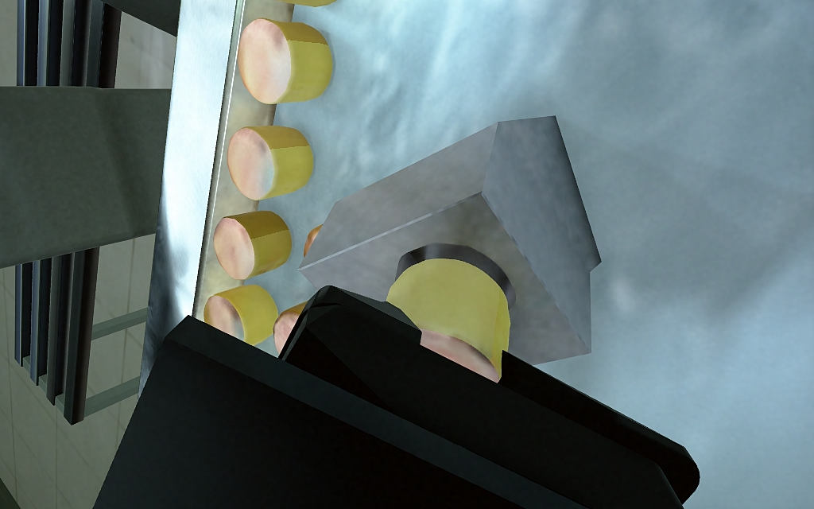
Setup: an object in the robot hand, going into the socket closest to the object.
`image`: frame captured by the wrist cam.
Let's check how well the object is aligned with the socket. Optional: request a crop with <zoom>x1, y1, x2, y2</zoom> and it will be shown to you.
<zoom>340, 150, 570, 380</zoom>
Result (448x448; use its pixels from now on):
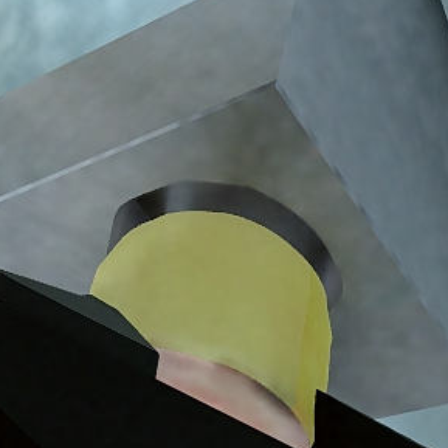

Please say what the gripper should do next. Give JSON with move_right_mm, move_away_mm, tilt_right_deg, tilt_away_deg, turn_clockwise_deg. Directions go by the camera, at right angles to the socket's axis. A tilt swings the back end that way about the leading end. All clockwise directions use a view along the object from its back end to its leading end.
{"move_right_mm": 0.1, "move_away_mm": -0.4, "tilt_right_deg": 0, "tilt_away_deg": 1, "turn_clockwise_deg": 0}

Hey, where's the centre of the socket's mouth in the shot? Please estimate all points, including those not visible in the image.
[221, 268]

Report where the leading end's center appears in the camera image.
[218, 280]

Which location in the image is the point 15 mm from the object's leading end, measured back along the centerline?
[201, 347]

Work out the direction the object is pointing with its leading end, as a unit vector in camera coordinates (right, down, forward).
[0.24, -0.65, 0.73]

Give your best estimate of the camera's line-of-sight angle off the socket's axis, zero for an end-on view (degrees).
46°

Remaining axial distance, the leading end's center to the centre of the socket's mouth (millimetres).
2 mm

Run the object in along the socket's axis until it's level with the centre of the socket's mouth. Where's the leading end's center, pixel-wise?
[220, 270]

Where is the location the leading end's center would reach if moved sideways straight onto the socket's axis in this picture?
[218, 278]
